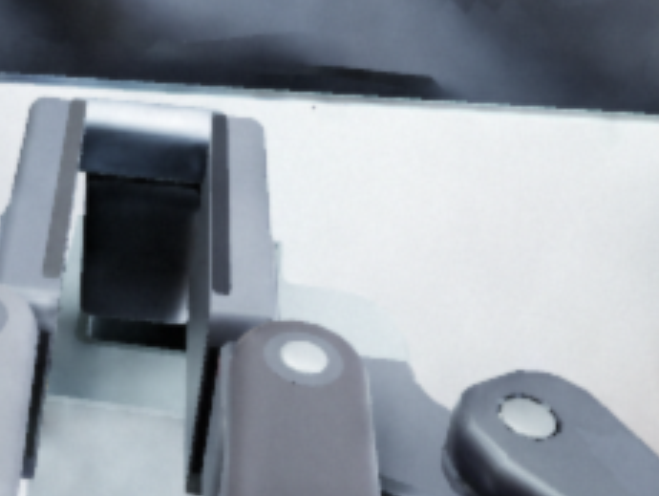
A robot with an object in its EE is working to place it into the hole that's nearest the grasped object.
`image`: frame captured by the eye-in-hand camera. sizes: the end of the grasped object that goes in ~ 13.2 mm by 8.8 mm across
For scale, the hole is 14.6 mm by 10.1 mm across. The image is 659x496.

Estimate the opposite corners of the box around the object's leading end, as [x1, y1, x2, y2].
[76, 275, 190, 330]
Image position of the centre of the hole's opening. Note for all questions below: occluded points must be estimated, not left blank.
(151, 317)
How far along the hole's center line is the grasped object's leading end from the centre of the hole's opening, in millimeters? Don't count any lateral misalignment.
2 mm
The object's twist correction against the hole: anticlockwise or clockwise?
The twist correction is clockwise.
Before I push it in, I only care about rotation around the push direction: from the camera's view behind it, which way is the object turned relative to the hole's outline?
Counterclockwise
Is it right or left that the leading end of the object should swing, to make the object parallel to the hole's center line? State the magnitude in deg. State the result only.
left, 1 degree
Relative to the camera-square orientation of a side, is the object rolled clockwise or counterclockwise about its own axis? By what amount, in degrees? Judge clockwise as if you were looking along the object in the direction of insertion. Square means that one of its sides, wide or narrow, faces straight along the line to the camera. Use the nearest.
0 degrees
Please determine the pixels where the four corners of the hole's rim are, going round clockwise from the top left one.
(96, 281), (215, 297), (209, 355), (84, 338)
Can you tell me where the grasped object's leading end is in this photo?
(134, 302)
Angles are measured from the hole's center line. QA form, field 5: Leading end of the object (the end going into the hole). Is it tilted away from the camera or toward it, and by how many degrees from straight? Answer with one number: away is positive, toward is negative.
-2°
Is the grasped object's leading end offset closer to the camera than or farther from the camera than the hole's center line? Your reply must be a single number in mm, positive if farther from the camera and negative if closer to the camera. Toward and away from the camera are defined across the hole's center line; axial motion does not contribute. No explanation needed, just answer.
0
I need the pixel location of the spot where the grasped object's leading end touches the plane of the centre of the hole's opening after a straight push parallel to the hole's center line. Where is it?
(133, 316)
